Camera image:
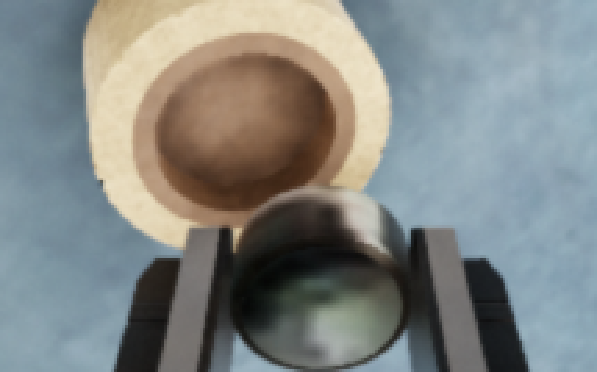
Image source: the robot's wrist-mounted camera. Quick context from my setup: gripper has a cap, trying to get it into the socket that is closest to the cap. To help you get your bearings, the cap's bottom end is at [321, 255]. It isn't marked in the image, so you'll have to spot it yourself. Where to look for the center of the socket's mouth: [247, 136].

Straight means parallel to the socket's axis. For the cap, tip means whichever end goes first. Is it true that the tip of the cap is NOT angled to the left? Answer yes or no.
yes

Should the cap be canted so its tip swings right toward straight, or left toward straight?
Left

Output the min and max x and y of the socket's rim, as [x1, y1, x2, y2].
[154, 53, 336, 211]

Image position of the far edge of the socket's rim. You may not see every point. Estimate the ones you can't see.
[273, 205]

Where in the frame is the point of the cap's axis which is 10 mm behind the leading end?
[322, 293]

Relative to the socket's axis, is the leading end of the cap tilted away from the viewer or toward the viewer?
away

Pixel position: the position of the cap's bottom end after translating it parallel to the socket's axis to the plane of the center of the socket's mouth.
[301, 204]

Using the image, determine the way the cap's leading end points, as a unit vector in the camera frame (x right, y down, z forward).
[-0.07, -0.54, 0.84]

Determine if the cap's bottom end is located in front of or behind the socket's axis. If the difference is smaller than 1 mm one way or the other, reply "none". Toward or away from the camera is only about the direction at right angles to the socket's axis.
behind

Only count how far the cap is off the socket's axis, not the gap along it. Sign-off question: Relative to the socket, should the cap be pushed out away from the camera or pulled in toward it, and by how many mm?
In toward the camera, 18.1 mm

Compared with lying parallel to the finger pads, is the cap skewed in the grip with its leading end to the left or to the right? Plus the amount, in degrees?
1° left
